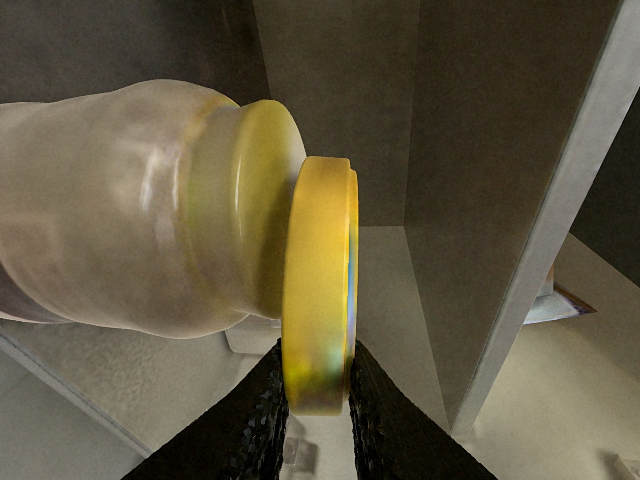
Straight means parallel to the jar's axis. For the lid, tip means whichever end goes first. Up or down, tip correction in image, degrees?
Down 2°

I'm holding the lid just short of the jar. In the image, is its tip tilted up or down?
Up

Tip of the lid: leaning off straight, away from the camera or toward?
Toward

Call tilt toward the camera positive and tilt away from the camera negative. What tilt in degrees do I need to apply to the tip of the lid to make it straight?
-6°

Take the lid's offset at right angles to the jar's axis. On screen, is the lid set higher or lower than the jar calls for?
lower

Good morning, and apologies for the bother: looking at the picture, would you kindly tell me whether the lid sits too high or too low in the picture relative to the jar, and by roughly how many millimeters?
Too low, by 34.4 mm
